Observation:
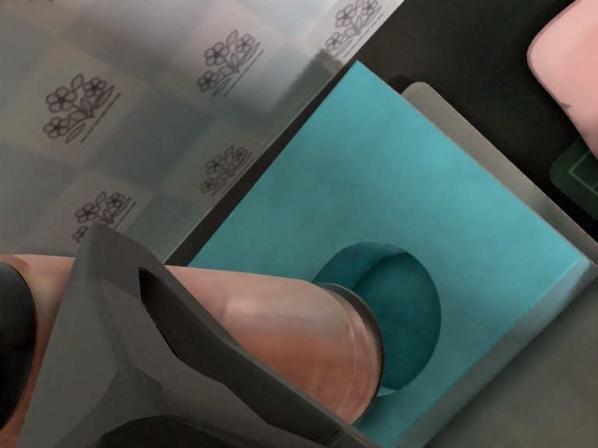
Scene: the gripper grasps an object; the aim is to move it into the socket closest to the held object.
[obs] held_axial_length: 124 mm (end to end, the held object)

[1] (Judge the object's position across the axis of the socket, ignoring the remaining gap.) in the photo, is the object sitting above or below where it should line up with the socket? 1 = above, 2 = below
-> 2
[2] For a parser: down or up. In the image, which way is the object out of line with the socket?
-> down
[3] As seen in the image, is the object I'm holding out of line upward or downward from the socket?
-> downward
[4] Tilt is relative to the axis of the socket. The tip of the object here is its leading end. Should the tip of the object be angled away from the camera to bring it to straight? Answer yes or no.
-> yes
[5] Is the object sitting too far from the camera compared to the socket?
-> Yes
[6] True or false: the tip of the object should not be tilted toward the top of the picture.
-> False
